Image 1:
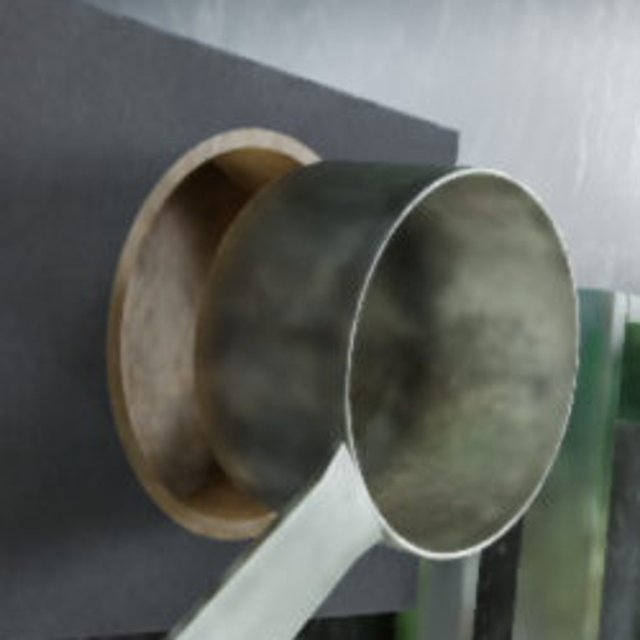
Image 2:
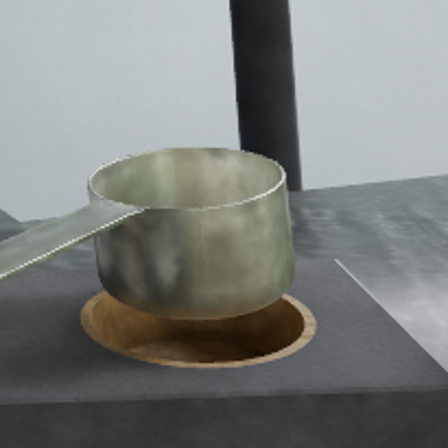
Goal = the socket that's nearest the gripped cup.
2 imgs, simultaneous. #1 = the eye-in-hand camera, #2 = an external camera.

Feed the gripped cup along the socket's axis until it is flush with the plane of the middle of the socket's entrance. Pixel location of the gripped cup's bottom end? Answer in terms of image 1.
(259, 330)
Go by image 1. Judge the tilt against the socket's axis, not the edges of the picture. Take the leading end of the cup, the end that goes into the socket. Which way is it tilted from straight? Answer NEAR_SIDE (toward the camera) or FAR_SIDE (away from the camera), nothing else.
FAR_SIDE
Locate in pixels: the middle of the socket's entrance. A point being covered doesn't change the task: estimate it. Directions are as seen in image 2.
(194, 316)
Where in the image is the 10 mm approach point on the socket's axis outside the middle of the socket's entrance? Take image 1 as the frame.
(319, 338)
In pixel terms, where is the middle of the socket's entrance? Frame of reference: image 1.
(254, 332)
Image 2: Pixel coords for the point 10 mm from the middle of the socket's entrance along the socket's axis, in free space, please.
(191, 271)
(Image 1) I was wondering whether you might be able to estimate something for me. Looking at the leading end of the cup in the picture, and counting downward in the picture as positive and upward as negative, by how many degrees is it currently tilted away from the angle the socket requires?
-3.2°
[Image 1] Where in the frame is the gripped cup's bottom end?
(308, 335)
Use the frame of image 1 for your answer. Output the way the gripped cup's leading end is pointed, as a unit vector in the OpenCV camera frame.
[-0.69, -0.05, 0.72]
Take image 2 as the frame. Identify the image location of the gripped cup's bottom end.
(195, 281)
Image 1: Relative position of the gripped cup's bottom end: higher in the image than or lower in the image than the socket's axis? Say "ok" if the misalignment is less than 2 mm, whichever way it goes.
ok
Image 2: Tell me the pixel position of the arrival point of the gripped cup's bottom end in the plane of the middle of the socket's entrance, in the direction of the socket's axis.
(198, 315)
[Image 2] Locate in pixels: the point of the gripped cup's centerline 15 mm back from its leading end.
(188, 214)
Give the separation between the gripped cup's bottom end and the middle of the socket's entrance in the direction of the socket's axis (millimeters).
7.6
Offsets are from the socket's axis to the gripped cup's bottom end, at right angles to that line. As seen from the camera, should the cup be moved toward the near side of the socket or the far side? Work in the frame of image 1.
near
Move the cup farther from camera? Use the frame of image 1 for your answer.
No
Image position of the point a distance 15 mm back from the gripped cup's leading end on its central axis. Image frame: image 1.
(407, 351)
